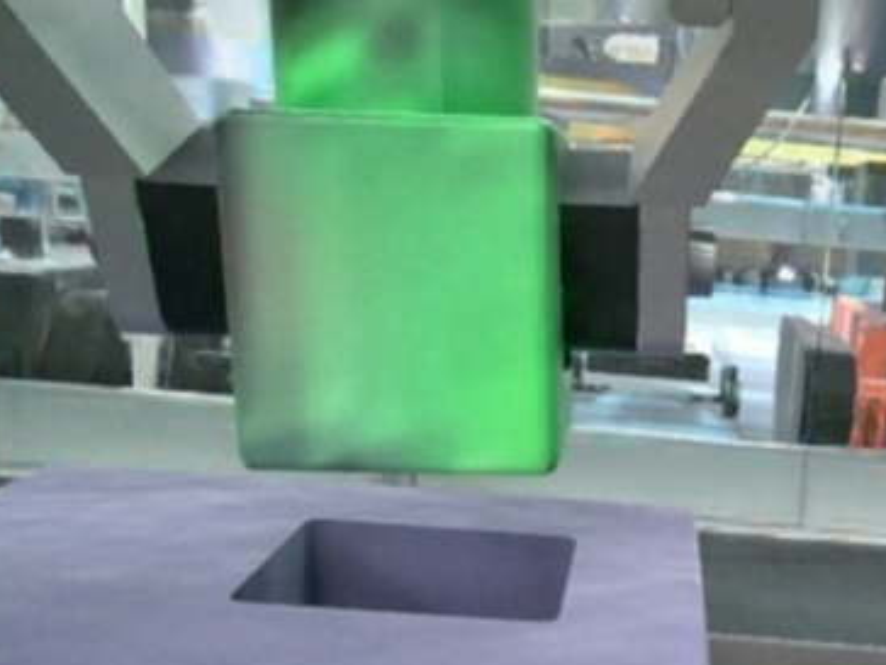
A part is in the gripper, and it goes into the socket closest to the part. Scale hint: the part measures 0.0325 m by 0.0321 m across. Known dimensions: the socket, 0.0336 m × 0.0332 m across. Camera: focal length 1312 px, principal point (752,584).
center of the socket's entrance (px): (421,565)
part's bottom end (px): (423,447)
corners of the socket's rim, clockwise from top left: (222,602), (309,517), (578,536), (558,623)
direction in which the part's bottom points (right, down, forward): [-0.03, 0.96, 0.28]
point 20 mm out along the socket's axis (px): (424,389)
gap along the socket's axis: 12.8 mm
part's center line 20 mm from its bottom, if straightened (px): (426,265)
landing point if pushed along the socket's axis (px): (421,556)
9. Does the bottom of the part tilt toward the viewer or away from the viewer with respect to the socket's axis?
toward
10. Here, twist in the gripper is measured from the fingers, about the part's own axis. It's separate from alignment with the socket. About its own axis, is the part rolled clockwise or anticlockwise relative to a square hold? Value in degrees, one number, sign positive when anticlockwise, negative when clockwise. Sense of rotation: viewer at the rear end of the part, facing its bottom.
+0.7
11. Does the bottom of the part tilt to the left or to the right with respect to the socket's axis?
right
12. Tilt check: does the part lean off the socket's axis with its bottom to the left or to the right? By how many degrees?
3.1° right
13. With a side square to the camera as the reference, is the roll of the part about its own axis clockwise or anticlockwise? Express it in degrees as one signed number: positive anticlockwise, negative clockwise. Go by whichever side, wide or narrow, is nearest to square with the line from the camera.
-9.4
